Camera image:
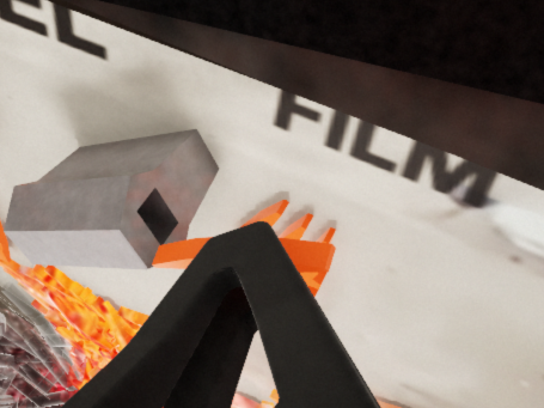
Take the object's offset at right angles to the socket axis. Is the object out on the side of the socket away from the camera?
No
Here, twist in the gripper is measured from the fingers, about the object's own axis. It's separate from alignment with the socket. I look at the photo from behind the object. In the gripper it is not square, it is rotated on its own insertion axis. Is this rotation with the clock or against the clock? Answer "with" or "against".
against
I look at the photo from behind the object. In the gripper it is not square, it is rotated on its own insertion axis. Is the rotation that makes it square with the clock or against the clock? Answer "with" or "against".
with
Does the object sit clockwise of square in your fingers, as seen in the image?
No
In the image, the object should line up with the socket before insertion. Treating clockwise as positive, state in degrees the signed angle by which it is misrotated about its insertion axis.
-15°
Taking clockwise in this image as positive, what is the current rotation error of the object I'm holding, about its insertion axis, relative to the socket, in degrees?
-15°
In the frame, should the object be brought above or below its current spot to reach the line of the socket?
Above
